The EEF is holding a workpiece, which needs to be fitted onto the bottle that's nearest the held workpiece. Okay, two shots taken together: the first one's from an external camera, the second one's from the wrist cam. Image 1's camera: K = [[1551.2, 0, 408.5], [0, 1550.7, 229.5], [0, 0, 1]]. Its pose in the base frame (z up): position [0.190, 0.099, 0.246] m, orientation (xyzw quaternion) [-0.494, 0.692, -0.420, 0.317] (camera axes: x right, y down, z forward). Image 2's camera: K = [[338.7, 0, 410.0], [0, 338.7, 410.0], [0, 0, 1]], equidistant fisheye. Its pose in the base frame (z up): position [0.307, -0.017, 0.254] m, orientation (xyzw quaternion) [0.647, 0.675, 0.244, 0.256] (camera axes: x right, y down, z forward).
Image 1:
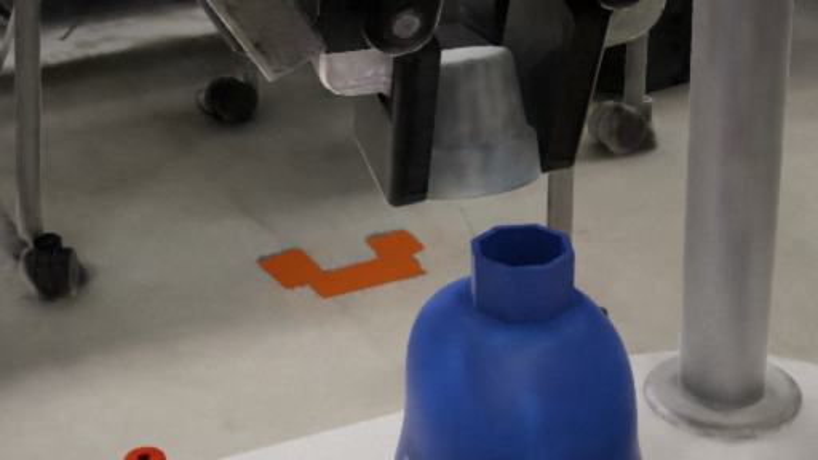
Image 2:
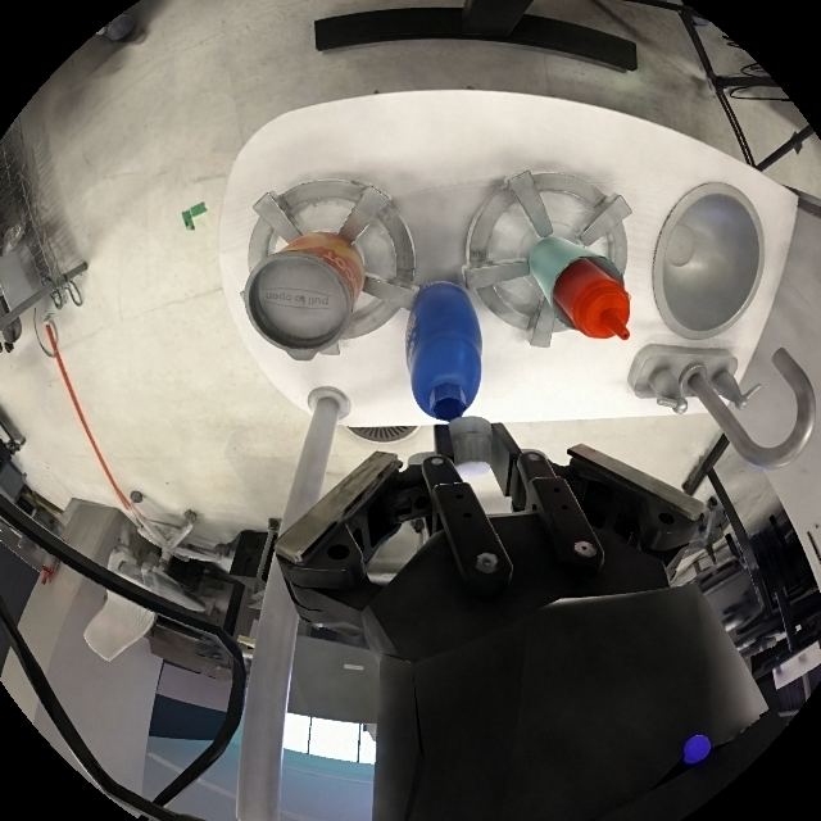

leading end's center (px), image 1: (473, 184)
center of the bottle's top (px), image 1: (522, 246)
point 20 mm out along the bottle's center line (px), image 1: (523, 146)
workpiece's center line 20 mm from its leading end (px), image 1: (458, 74)
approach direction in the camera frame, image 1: [0.02, 0.89, 0.45]
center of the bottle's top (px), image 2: (448, 409)
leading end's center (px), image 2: (467, 428)
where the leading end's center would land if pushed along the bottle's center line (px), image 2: (465, 410)
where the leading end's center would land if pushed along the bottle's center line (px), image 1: (473, 253)
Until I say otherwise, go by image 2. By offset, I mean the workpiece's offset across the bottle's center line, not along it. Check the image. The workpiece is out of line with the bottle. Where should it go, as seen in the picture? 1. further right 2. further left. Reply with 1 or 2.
2
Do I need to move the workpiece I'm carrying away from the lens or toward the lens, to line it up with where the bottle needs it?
I need to move it toward the lens.
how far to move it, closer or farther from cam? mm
closer, 2.5 mm
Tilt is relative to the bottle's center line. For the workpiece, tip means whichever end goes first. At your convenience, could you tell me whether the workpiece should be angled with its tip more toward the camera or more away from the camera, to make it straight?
Away
